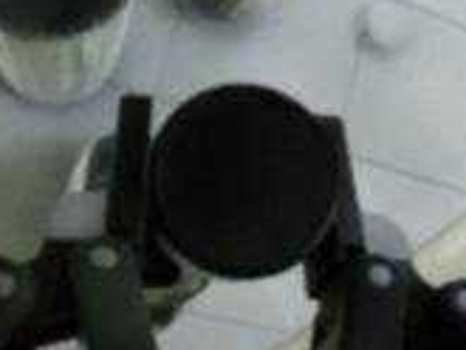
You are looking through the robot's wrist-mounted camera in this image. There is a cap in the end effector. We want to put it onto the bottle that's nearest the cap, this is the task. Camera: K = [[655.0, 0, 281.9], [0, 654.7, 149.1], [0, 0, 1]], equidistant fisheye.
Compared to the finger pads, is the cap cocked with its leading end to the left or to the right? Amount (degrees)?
0 deg
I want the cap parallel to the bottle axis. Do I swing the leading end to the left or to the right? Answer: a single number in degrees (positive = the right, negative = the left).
-2
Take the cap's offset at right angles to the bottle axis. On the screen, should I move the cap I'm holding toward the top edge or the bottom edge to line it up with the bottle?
bottom
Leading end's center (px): (232, 188)
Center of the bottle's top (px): (158, 231)
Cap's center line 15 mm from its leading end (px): (247, 179)
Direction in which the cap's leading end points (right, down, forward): [-0.26, 0.18, 0.95]
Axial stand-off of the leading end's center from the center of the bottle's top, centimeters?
Hard to tell from nearly end-on: about 2.10 to 3.90 cm. A look from the side would settle it.
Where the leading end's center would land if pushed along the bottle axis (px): (207, 197)
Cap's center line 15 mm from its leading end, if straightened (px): (249, 182)
